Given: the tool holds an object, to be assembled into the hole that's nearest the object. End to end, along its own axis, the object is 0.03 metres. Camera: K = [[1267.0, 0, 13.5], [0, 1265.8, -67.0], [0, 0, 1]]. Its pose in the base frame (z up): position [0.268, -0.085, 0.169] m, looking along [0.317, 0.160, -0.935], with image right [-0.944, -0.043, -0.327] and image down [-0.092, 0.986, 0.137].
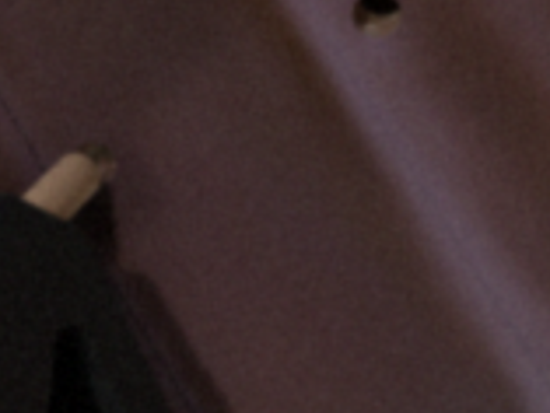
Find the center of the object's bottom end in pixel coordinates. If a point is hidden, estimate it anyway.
(81, 172)
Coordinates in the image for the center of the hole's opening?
(94, 163)
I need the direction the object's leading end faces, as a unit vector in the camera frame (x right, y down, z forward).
[0.44, -0.23, 0.87]
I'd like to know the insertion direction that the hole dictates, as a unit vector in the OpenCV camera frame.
[0.33, -0.14, 0.93]
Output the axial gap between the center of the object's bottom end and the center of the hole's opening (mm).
1.4
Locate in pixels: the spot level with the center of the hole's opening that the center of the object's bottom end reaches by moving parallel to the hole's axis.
(84, 168)
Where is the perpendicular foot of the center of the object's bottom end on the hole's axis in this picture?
(91, 166)
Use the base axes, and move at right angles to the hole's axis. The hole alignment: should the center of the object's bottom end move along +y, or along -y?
-y
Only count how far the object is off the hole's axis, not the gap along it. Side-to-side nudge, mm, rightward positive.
1.3 mm
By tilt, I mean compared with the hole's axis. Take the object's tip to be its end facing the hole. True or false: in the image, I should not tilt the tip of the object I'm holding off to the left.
False
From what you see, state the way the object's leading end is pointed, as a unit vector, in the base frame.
[-0.12, -0.11, -0.99]
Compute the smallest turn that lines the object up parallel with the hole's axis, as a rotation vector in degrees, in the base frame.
[6, -7, 0]
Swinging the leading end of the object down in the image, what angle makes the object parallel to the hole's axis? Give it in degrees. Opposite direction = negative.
6
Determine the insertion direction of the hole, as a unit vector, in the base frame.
[0.00, 0.00, -1.00]
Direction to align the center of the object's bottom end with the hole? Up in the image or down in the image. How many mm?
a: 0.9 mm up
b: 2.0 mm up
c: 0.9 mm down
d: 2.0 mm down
a
